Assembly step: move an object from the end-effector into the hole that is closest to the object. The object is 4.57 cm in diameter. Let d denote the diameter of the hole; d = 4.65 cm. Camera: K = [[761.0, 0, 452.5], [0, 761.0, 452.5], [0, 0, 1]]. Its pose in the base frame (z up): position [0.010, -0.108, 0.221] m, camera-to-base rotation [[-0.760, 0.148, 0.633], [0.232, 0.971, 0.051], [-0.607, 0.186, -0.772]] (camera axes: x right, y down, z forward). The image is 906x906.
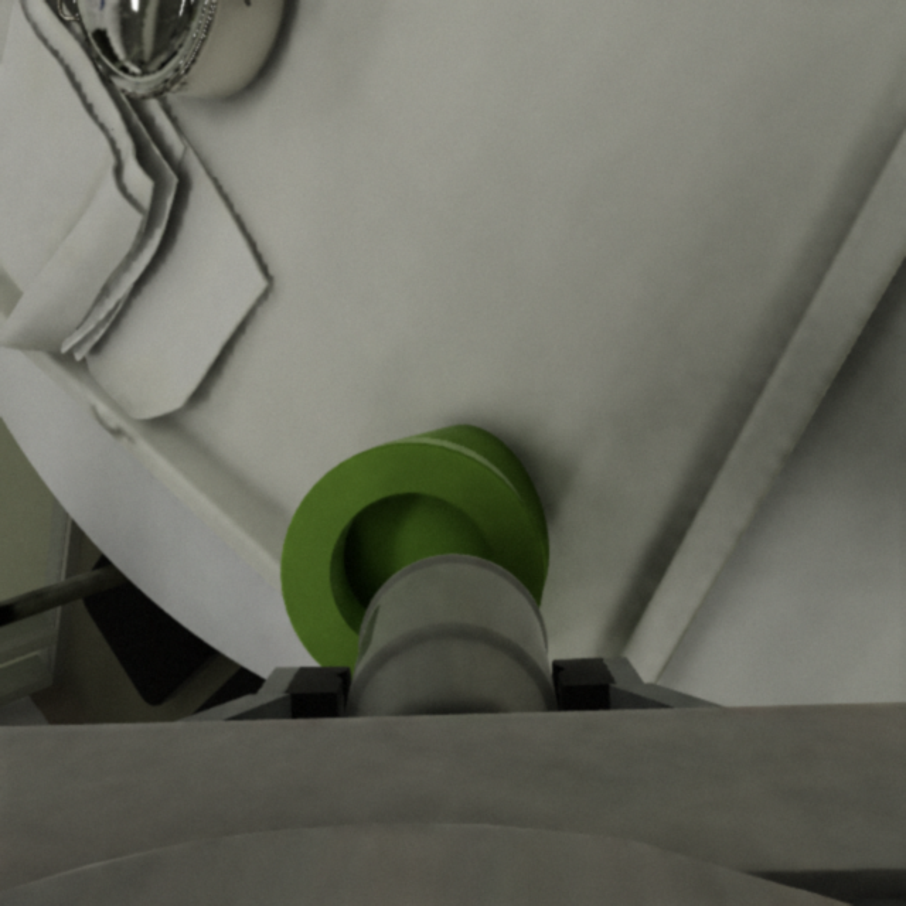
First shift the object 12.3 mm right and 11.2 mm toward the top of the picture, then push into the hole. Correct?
Not yet. That move goes the wrong way. Shift the object 12.3 mm left and 11.2 mm toward the top of the picture. Then slide it straight in.

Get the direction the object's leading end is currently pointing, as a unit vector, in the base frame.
[0.62, 0.00, -0.78]

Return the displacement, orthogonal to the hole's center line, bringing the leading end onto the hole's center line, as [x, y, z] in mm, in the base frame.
[7.4, -13.7, 5.7]

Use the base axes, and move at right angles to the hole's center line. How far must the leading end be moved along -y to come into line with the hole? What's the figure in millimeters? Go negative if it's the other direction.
13.7

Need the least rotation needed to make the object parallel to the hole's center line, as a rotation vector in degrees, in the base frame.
[0, 1, 0]
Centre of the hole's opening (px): (411, 574)
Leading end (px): (453, 646)
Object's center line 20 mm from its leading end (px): (452, 674)
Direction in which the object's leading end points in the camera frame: [0.01, -0.05, 1.00]
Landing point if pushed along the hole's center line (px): (455, 613)
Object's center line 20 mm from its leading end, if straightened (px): (451, 674)
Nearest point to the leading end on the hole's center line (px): (402, 600)
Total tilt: 1°
